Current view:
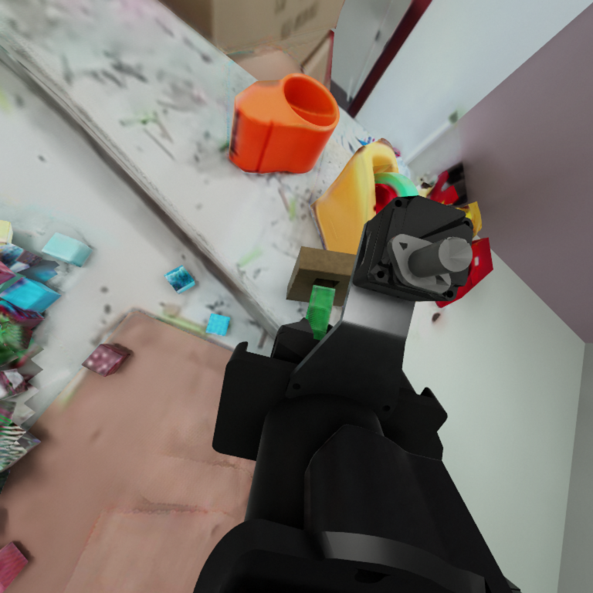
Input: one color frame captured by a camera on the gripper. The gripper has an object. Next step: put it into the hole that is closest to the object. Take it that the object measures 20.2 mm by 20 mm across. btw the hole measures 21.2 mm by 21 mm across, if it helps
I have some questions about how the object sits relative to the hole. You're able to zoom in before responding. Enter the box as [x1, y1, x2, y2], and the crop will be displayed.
[280, 250, 380, 350]
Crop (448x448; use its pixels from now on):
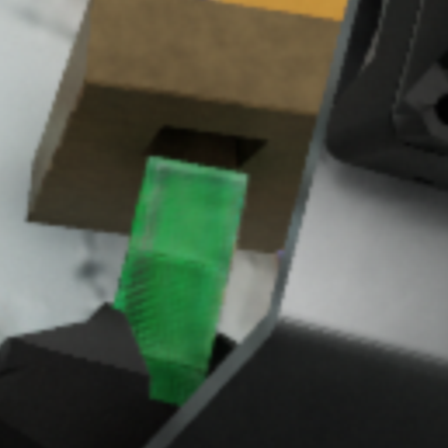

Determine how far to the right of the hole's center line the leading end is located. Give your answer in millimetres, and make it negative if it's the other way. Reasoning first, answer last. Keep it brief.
Leading end at (199, 178), hole at (202, 148)
Gap along the axis ≈ 3.8 mm
Pushed straight in, it lands at (200, 161)
Its miss has a component of 1.2 px left
Scale that way ≈ 4.89 px/mm
Offset = 1.2 / 4.89 = 0.2 mm
Answer: -0.2

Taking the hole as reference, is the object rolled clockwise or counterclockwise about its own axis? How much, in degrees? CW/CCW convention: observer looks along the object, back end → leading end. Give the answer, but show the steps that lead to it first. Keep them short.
Across its leading end, its midline runs from (152, 169) to (247, 188)
Matched to the hole, that would run from (153, 166) to (244, 191)
So it's rolled about 16° counterclockwise
Answer: Counterclockwise, 16 degrees

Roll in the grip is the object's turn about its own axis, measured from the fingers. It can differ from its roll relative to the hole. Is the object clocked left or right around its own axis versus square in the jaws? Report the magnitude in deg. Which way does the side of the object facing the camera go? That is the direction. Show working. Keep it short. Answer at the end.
Across its leading end, its midline runs from (152, 169) to (247, 188)
Square in the fingers, that would run from (153, 166) to (245, 191)
So it's rolled about 16° left
Answer: Left, 16 degrees

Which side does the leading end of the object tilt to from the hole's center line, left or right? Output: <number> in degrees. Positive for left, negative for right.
-8

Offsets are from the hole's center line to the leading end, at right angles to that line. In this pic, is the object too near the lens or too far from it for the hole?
Too far

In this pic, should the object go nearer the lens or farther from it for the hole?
Nearer
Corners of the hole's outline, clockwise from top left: (163, 125), (270, 140), (237, 168), (140, 155)
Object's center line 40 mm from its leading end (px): (157, 365)
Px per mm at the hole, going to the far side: 1.5
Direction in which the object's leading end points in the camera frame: [0.24, -0.94, 0.23]
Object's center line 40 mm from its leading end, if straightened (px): (185, 370)
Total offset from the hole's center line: 9.0 mm
